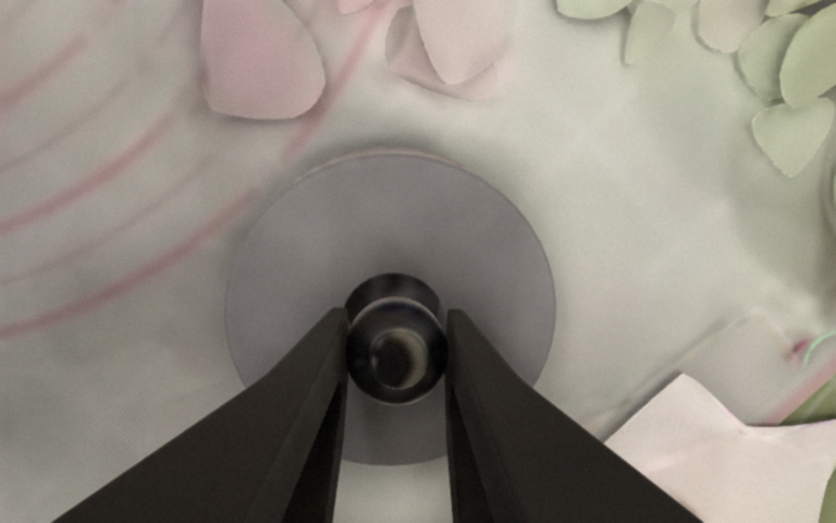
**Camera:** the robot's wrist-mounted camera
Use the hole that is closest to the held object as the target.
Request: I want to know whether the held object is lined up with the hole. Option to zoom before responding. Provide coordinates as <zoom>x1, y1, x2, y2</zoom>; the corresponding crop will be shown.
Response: <zoom>250, 170, 570, 490</zoom>
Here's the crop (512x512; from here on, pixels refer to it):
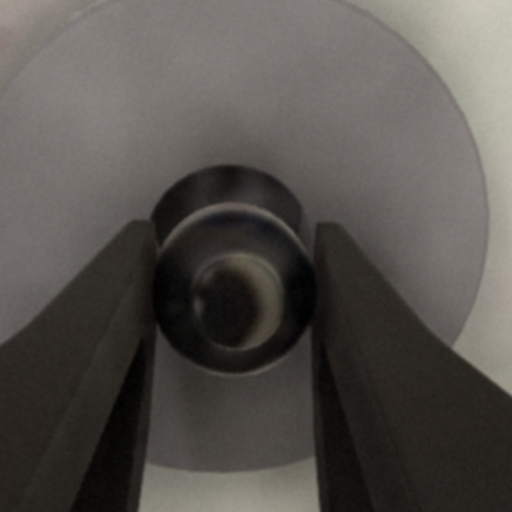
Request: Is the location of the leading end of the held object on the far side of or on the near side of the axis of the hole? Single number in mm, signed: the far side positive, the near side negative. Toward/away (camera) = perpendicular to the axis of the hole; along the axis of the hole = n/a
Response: 4
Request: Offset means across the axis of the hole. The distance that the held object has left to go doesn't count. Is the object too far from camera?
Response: Yes
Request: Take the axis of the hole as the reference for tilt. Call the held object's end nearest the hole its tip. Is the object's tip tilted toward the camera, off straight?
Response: No.
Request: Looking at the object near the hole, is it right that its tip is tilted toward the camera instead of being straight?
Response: No
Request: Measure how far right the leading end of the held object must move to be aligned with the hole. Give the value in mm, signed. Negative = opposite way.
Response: 0
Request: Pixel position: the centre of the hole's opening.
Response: (228, 243)
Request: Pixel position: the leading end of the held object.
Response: (232, 280)
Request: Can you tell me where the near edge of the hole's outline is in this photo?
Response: (223, 164)
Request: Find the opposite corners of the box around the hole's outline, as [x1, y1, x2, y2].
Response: [145, 164, 309, 318]
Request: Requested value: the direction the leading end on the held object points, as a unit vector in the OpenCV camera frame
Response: [-0.06, 0.07, 1.00]
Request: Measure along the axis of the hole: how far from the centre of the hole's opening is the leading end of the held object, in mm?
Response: 4 mm
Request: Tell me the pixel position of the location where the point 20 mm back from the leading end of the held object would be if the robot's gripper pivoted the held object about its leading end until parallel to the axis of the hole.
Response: (236, 351)
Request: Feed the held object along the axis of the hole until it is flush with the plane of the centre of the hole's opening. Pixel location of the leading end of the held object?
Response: (231, 268)
